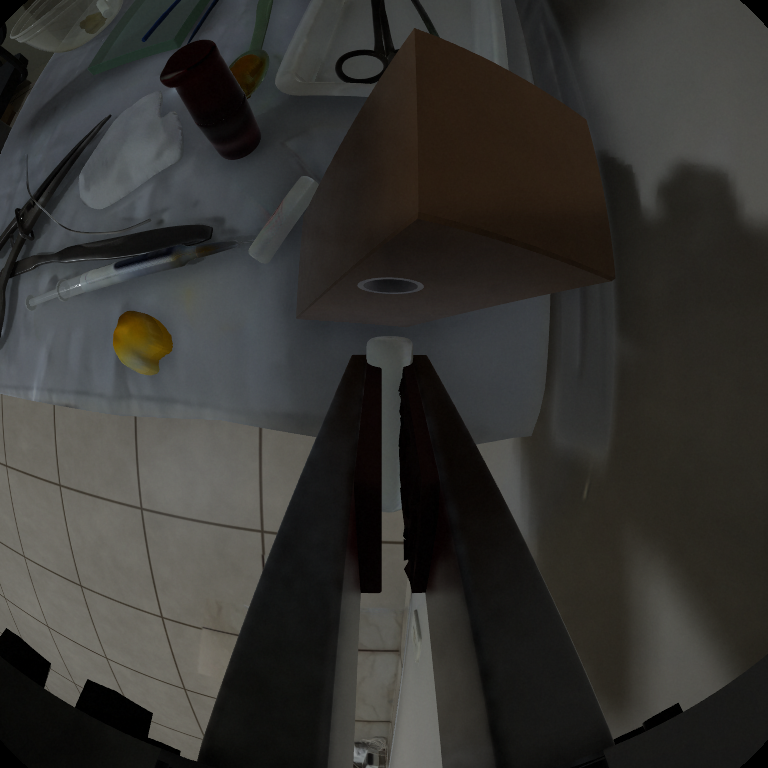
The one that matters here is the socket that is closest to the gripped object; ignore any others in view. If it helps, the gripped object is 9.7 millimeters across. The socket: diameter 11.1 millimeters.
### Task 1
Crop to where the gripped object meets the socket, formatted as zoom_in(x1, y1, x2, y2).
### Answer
zoom_in(250, 210, 530, 490)
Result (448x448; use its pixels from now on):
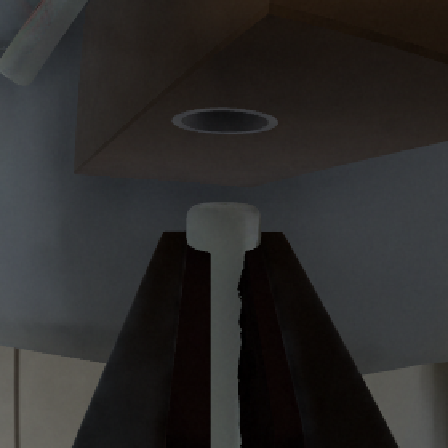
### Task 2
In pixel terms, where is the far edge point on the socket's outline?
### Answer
(224, 132)
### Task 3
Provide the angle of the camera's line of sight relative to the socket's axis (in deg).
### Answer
76°
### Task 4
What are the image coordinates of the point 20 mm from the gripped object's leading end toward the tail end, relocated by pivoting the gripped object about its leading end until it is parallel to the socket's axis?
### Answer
(220, 357)
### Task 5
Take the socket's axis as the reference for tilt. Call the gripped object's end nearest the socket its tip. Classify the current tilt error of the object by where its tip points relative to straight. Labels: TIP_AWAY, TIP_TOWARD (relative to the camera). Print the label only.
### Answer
TIP_TOWARD
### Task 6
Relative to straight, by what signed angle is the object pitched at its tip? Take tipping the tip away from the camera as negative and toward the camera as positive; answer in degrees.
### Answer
+12°
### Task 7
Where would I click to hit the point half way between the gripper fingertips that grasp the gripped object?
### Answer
(222, 309)
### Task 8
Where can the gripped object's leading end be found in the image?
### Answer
(223, 204)
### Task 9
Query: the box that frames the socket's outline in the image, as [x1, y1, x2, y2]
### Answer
[181, 110, 268, 132]
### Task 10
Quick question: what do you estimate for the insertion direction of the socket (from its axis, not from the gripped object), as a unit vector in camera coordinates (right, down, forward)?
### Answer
[0.02, -1.00, -0.02]
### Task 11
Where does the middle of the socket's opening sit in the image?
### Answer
(225, 122)
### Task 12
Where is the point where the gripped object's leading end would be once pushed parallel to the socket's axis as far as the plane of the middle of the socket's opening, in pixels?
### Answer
(225, 126)
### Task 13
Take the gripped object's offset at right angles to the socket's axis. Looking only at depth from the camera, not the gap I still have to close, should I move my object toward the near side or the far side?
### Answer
Toward the near side.
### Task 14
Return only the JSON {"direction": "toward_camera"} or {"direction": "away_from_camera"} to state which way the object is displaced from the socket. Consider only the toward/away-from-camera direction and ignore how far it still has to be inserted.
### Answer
{"direction": "away_from_camera"}
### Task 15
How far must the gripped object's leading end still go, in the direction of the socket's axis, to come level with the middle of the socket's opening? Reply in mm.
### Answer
10.5 mm
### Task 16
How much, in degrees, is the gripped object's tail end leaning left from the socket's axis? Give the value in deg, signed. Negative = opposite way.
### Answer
-1
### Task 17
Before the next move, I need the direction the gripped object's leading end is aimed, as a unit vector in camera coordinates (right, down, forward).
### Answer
[0.00, -0.97, -0.23]
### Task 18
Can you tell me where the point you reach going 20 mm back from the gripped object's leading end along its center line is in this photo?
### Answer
(222, 350)
